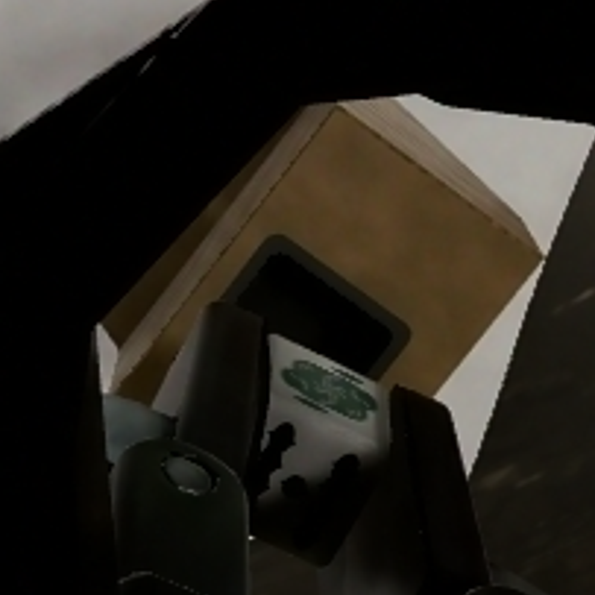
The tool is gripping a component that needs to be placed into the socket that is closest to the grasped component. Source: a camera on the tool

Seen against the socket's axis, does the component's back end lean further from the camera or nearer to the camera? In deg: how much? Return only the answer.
further, 6°

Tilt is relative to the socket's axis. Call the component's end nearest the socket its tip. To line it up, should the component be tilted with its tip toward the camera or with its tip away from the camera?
Tilt it 6° with its tip away from the camera.

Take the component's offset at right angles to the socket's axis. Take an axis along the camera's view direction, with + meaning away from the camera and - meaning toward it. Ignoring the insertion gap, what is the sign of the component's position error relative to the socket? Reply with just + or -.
-

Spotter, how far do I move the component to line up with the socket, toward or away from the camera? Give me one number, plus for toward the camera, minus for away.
-1.6 mm

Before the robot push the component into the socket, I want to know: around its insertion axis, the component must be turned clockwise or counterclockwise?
Clockwise

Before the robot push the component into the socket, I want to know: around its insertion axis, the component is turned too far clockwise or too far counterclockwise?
Too far counterclockwise

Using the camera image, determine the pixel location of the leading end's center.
(297,412)

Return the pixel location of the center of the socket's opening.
(291,349)

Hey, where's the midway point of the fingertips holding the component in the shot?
(294,420)

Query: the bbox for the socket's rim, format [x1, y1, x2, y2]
[186, 247, 397, 449]

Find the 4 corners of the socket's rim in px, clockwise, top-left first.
(277,247), (397,335), (306,449), (186,364)

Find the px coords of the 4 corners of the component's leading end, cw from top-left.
(268,326), (392,386), (326,496), (203,438)

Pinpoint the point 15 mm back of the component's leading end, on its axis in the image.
(297,480)

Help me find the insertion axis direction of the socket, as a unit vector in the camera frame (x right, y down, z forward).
[-0.03, -0.15, 0.99]

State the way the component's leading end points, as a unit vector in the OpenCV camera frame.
[-0.01, -0.27, 0.96]

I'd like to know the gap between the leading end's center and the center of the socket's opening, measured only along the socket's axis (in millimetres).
25.9 mm

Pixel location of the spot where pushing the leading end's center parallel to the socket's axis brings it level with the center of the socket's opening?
(293,338)

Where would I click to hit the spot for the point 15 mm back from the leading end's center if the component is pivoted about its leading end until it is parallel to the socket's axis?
(300,466)
